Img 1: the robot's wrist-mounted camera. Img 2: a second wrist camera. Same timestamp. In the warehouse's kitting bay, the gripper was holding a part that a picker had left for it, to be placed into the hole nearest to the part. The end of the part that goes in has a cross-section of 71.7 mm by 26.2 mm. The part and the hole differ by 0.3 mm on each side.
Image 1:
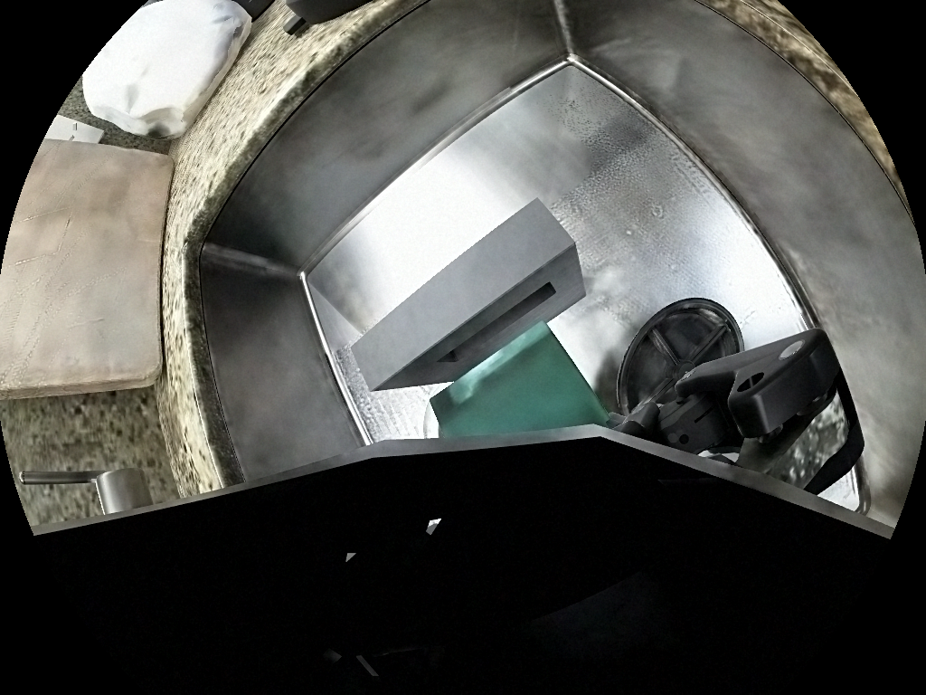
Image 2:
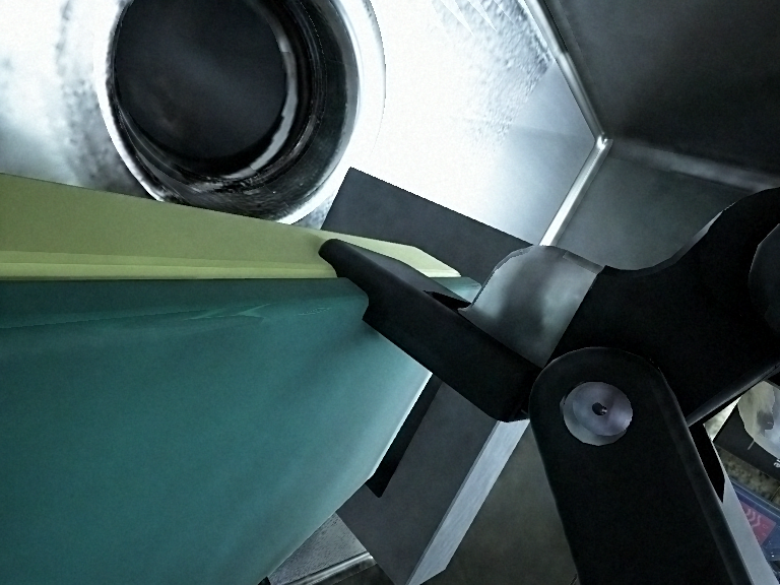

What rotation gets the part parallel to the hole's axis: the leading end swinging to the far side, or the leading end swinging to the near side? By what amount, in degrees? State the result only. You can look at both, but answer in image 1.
Near side, 19°
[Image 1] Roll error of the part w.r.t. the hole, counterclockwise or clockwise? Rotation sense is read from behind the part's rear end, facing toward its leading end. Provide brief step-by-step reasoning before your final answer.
Across its leading end, its midline runs from (441, 403) to (549, 327)
Matched to the hole, that would run from (443, 404) to (547, 326)
So it's rolled about 3° clockwise
=> Clockwise
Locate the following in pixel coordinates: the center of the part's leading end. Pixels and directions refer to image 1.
(493, 367)
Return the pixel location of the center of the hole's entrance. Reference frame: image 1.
(497, 326)
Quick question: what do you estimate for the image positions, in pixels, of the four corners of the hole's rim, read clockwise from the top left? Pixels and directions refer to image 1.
(435, 362), (549, 281), (556, 292), (456, 362)
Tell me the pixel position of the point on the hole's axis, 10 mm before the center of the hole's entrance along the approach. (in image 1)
(507, 341)
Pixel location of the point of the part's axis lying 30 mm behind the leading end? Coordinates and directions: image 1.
(519, 416)
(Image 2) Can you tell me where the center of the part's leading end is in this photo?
(393, 362)
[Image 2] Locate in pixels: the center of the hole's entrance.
(399, 390)
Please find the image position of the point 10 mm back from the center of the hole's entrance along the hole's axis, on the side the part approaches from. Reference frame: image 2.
(382, 390)
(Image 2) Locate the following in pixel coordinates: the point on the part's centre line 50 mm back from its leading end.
(307, 402)
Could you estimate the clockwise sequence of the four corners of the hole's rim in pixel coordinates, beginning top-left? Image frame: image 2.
(418, 285), (475, 319), (379, 499), (334, 450)
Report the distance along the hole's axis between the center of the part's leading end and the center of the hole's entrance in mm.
17.9 mm
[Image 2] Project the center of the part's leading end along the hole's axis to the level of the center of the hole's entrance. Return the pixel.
(423, 365)
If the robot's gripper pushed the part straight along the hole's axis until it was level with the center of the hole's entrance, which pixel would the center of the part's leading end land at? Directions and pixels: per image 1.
(476, 339)
